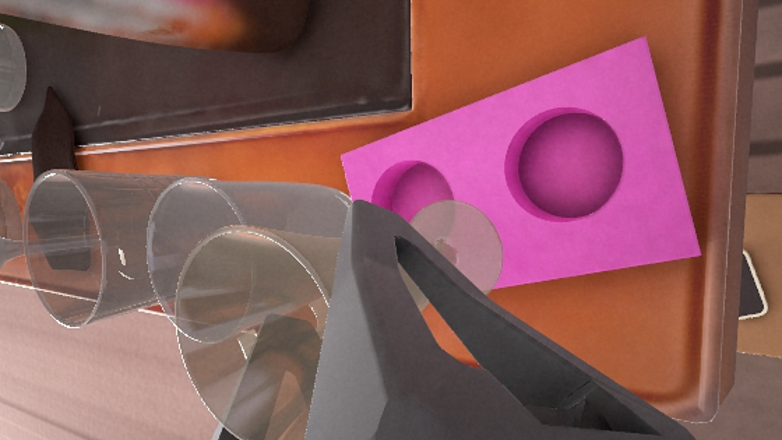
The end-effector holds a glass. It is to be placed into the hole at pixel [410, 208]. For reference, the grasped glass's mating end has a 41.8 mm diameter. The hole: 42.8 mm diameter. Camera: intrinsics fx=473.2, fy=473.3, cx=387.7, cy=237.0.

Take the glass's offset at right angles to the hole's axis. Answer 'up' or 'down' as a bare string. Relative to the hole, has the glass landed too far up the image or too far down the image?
down

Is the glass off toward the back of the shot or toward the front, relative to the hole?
Toward the front

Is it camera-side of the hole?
Yes.
